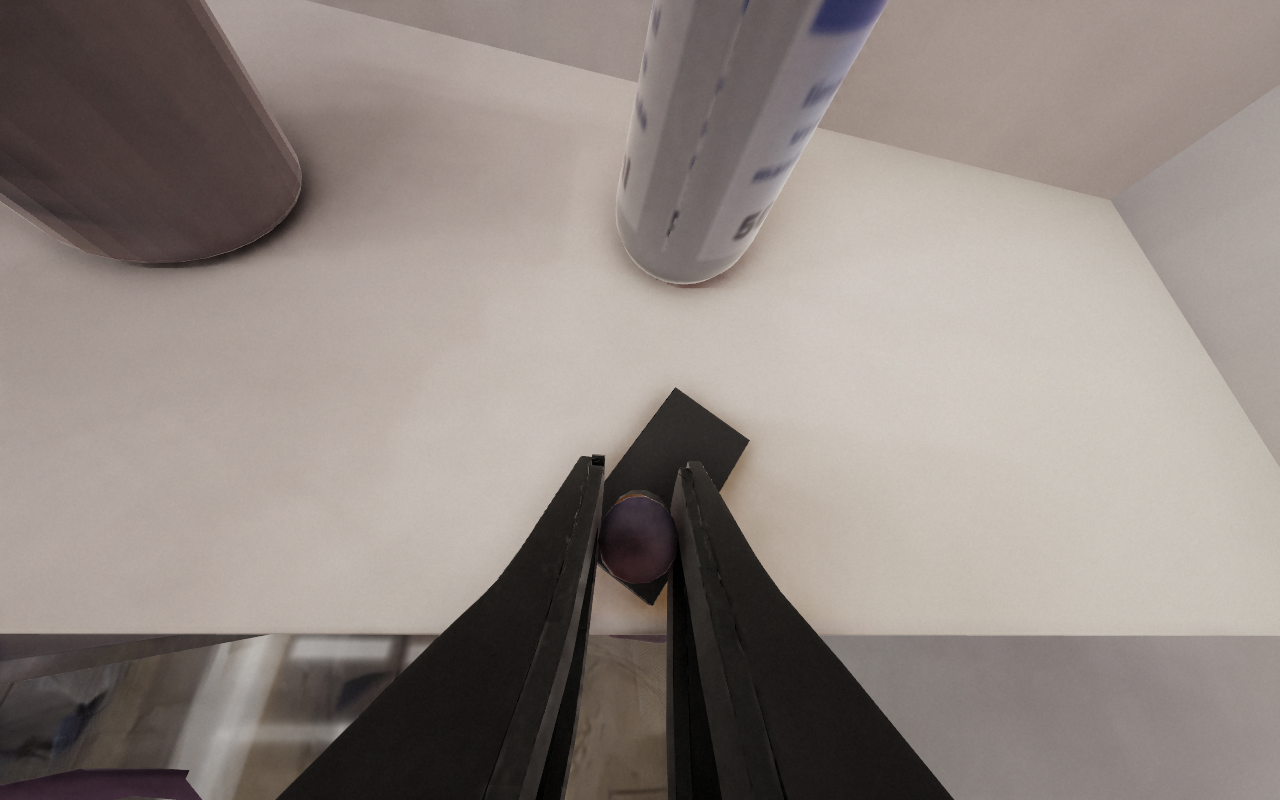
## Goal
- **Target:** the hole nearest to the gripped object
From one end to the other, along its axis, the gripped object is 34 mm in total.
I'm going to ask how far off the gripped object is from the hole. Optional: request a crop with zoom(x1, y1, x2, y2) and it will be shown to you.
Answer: zoom(510, 400, 730, 620)
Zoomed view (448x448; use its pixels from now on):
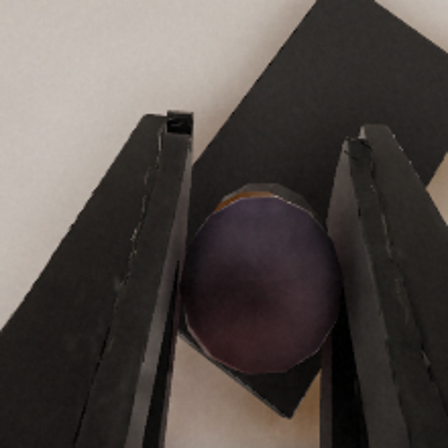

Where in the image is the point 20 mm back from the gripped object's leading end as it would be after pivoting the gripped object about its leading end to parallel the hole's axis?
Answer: (282, 280)

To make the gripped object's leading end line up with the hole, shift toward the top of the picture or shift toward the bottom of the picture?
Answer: Up

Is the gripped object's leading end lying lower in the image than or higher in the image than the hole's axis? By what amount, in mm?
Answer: 6.5 mm lower

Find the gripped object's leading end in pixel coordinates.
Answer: (247, 296)

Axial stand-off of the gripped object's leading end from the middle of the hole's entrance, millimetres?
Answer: Can't tell exactly from nearly end-on: about 0 to 11 mm. A look from the side would settle it.

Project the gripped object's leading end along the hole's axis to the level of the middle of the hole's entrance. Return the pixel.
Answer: (237, 300)

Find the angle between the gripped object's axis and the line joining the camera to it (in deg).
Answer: 3.1

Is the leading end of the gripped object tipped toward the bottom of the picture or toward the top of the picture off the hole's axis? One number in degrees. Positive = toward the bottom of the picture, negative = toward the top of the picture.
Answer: -2.3

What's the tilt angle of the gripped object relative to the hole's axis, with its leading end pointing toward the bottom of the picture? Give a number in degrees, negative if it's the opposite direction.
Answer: -2.3

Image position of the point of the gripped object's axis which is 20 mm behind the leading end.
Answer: (255, 288)

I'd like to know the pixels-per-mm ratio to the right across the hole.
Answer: 7.2

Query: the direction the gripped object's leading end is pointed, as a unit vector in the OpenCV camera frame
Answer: [-0.06, 0.37, 0.93]

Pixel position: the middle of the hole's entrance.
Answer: (266, 249)

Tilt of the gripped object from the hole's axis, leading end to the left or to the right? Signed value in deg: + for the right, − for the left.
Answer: +8.0

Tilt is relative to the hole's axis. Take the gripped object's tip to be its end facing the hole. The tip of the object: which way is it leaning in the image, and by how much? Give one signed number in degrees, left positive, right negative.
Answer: -8.0°
